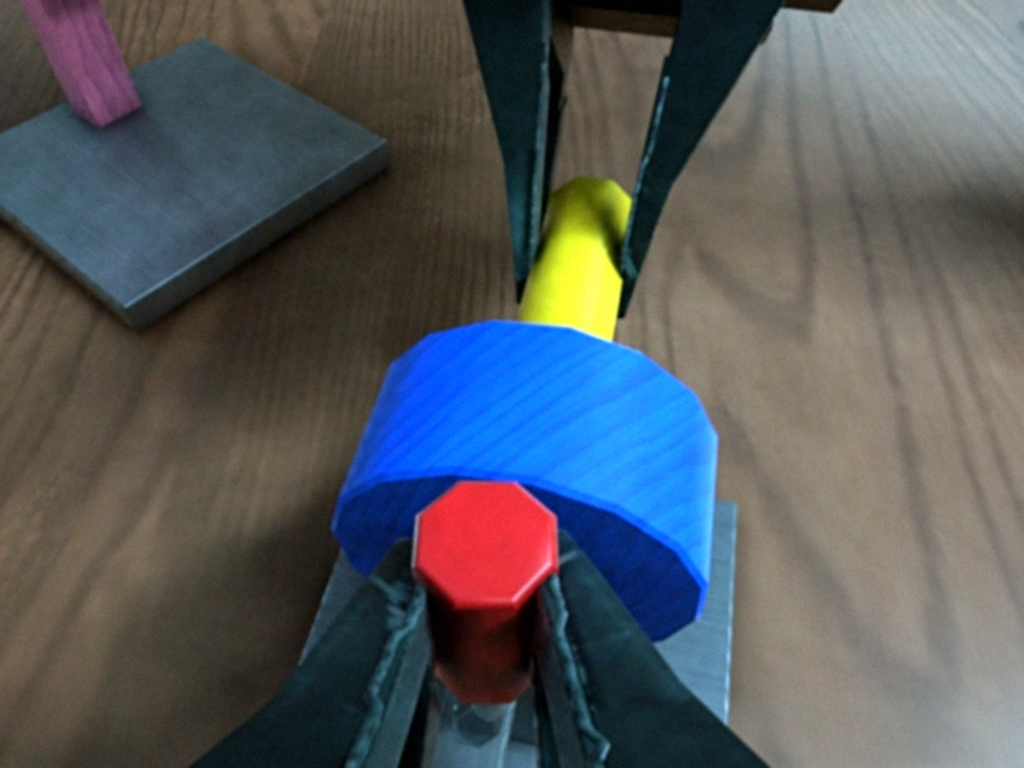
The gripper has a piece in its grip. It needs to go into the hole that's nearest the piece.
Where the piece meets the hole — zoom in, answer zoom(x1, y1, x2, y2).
zoom(420, 608, 580, 768)
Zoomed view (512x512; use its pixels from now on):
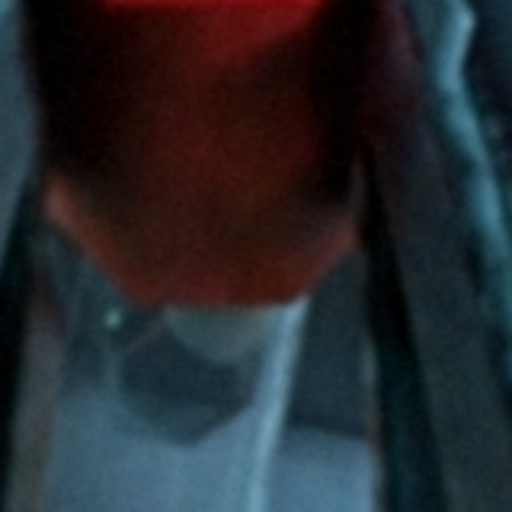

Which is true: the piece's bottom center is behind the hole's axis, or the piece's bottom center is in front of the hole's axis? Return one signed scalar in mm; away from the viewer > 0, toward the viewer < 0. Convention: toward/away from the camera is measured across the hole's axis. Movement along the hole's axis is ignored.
-0.5

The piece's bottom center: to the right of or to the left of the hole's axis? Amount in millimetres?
2.5 mm right

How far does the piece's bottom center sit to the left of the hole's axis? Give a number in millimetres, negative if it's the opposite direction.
-2.5

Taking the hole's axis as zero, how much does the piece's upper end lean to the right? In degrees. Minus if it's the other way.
1

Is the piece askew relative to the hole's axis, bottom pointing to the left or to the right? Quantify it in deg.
1° left

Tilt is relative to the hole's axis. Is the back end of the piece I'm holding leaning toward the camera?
No.

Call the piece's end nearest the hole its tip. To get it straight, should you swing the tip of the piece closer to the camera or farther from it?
farther
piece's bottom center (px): (223, 337)
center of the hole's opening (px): (174, 345)
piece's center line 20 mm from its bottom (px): (219, 190)
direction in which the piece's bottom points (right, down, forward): [-0.01, 0.64, 0.77]
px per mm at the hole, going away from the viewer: 20.7
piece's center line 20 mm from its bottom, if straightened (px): (216, 205)
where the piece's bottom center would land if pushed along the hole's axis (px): (224, 349)
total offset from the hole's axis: 2.5 mm
